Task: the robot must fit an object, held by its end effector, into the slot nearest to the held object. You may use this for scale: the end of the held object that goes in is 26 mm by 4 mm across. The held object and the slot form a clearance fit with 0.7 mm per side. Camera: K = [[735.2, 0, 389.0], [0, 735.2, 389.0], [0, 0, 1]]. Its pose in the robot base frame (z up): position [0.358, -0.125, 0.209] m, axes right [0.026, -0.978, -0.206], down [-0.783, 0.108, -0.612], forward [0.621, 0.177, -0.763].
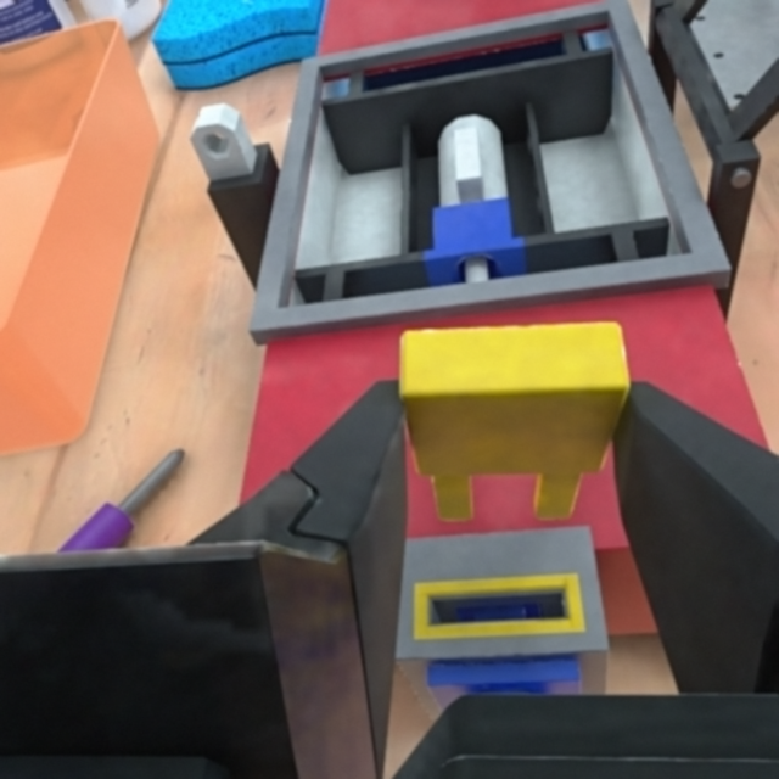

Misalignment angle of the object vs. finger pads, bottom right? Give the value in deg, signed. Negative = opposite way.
1

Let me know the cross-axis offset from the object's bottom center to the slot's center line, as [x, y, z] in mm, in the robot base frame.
[-14.6, 3.4, 0.0]

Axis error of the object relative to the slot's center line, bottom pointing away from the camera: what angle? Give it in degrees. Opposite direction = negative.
9

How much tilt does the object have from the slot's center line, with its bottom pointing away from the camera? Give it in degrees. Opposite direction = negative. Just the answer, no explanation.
9

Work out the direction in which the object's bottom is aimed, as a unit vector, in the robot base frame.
[0.15, 0.09, -0.98]

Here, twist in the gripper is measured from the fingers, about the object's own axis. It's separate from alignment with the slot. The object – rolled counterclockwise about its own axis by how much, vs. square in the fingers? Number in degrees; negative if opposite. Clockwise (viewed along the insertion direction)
-1

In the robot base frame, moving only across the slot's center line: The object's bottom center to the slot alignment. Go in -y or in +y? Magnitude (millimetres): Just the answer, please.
3 mm +y

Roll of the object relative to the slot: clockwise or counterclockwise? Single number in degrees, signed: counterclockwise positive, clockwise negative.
-1

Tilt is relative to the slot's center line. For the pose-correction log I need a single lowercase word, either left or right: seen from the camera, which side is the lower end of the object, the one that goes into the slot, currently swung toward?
left

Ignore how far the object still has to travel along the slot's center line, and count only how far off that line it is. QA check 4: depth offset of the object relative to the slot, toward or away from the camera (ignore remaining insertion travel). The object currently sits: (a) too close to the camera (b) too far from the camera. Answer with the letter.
b

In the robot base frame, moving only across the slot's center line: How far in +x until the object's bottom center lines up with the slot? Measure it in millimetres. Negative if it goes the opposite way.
-15
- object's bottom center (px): (503, 516)
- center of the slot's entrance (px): (496, 606)
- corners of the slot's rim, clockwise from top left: (427, 594), (565, 586), (569, 618), (428, 625)
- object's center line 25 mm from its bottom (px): (505, 466)
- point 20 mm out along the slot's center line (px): (485, 564)
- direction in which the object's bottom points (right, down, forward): [0.12, 0.50, 0.86]
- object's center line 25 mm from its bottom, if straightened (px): (490, 449)
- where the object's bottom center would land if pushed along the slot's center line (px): (507, 540)
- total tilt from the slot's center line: 10°
